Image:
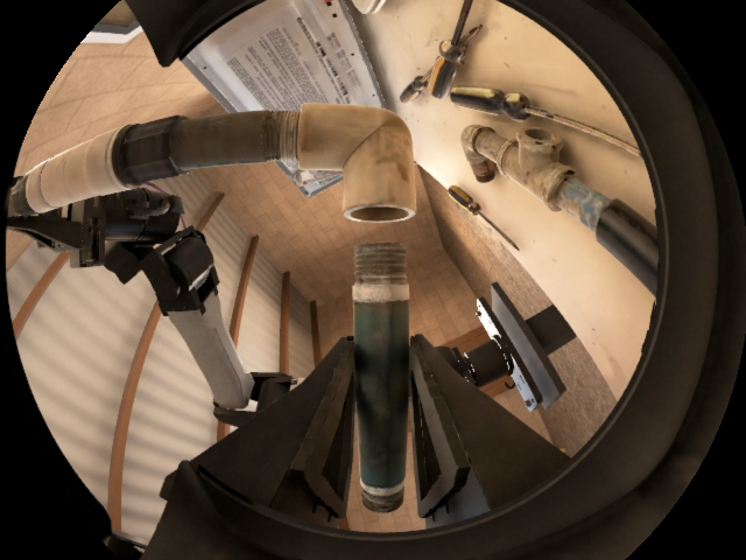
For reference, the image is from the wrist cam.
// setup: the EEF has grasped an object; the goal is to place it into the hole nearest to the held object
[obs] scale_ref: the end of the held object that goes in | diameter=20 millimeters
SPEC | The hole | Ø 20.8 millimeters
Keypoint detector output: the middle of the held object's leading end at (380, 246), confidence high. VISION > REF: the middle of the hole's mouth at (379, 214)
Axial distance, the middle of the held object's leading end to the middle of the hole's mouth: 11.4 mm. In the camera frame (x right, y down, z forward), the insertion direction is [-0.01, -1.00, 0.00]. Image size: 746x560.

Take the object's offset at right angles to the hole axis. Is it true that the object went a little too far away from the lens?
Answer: Yes
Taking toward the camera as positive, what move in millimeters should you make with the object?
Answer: 3.6 mm
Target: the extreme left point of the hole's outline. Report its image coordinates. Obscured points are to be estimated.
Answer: (350, 215)
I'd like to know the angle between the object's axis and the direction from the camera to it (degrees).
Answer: 82
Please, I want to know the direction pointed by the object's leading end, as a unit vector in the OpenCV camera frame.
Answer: [-0.02, -1.00, 0.01]
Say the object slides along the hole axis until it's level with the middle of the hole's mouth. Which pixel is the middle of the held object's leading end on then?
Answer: (379, 217)
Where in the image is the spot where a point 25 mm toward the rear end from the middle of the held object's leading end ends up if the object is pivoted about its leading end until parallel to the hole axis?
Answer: (380, 312)
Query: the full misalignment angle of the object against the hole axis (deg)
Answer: 1
